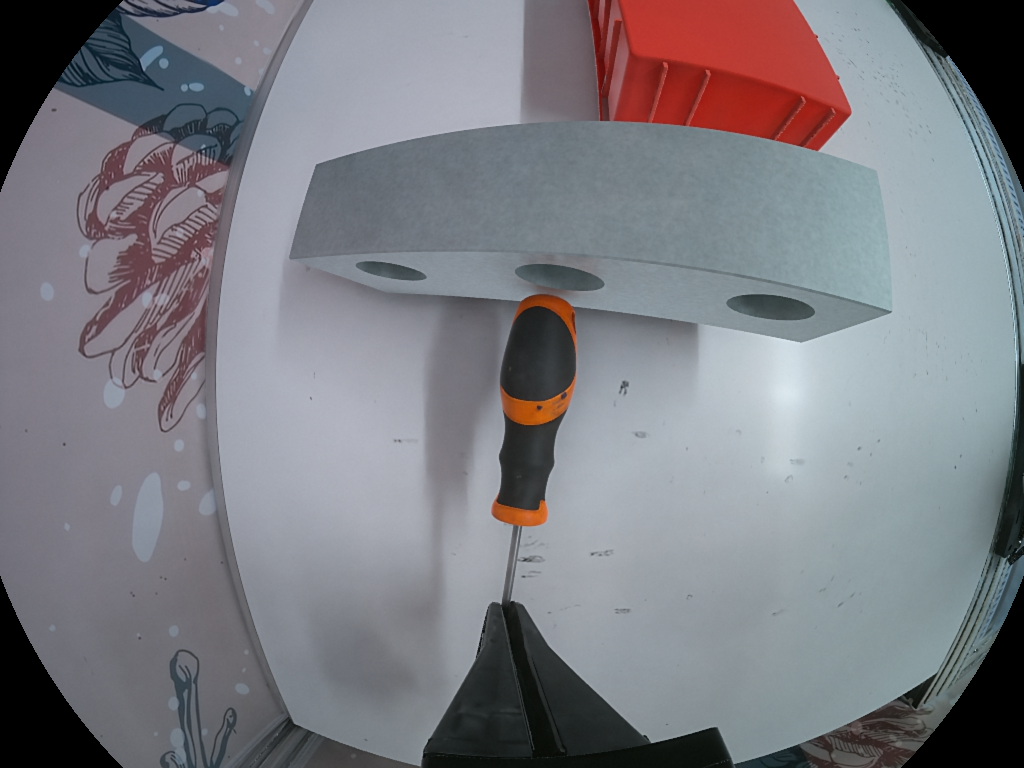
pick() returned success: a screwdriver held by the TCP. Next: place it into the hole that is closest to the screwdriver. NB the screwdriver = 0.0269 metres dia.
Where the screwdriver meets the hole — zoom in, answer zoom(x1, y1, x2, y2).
zoom(310, 230, 710, 630)
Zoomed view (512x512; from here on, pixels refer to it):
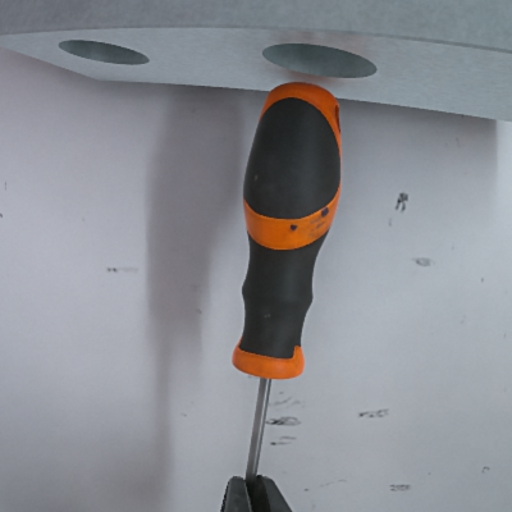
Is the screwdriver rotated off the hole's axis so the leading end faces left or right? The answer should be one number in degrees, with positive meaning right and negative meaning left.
-1.5
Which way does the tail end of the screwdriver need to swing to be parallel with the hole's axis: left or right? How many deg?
1.5° left
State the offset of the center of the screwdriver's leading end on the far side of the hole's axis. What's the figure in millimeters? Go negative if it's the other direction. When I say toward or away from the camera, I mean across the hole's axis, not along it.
22
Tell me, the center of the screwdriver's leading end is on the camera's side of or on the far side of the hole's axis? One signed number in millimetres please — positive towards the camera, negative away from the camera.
-22
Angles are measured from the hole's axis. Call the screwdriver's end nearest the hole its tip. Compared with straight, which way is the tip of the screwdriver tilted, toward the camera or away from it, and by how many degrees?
Away from the camera, 5.1°
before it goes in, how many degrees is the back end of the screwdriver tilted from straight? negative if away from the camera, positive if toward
+5.1°
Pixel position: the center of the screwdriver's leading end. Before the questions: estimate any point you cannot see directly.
(304, 85)
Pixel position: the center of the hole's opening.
(319, 62)
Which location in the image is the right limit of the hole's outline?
(377, 71)
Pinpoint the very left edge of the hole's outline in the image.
(261, 53)
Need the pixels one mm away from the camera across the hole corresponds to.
1.1
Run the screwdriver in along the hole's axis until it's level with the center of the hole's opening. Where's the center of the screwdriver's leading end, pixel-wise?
(305, 80)
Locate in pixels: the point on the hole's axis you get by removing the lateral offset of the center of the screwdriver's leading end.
(318, 68)
